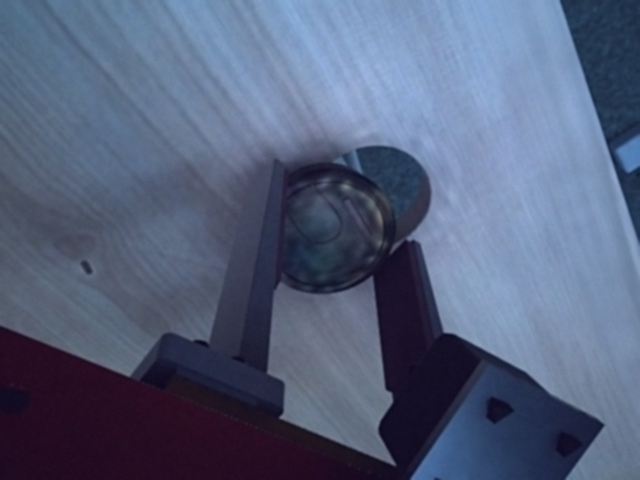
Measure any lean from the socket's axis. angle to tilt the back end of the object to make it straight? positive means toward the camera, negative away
-5°
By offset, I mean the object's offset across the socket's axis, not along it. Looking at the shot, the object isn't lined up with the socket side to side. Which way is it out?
Left
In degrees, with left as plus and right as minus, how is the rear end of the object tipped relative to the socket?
-4°
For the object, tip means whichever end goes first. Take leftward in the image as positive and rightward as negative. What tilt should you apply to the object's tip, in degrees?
-4°
